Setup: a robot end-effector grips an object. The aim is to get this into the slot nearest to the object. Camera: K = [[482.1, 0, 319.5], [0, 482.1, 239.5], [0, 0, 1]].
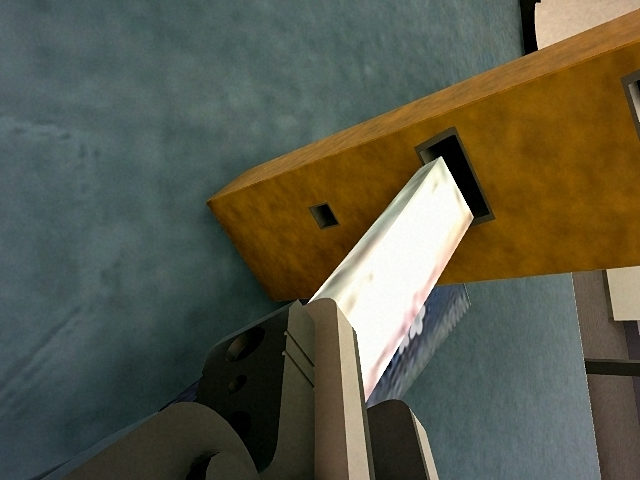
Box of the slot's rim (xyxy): [419, 135, 489, 225]
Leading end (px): x=447, y=190
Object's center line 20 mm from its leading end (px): x=413, y=239
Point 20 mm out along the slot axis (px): x=426, y=222
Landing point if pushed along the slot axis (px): x=453, y=181
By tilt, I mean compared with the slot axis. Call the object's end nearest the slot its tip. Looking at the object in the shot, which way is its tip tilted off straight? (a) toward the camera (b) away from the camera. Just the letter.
a
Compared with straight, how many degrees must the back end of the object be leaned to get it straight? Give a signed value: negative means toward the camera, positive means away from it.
-7.6°
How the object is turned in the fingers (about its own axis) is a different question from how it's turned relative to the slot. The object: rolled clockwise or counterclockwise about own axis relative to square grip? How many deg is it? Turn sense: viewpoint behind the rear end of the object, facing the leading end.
1.0° counterclockwise
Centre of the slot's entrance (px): x=454, y=182
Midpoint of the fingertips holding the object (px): x=329, y=411
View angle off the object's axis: 43.1°
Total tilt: 7.6°
